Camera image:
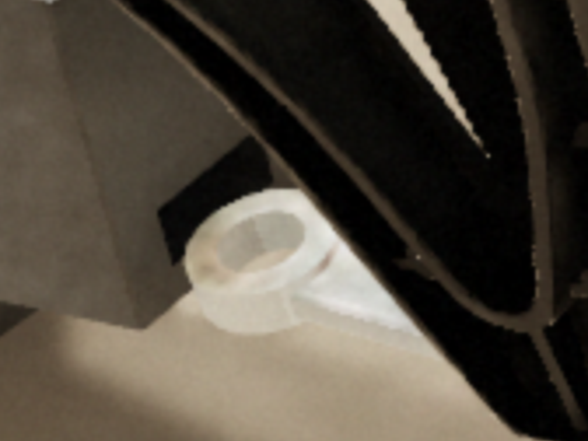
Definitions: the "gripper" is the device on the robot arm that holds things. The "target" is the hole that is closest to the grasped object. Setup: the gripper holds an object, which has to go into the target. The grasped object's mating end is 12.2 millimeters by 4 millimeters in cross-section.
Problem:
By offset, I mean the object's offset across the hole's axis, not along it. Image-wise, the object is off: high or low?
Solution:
Low
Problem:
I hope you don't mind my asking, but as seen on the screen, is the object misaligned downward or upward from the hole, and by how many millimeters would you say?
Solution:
Downward, 4 mm
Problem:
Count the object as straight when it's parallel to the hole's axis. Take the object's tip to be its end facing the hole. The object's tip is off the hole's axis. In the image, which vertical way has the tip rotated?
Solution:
Up
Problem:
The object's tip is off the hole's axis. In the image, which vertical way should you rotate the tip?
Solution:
Down
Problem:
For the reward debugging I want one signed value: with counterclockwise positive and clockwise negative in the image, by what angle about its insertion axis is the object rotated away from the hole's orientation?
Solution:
9°
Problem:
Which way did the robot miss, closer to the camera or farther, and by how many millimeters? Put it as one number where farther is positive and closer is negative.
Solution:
-4 mm
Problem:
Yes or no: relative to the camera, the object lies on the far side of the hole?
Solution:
No
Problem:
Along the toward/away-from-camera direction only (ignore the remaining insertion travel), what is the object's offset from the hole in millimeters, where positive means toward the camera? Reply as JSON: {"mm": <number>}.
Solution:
{"mm": 4}
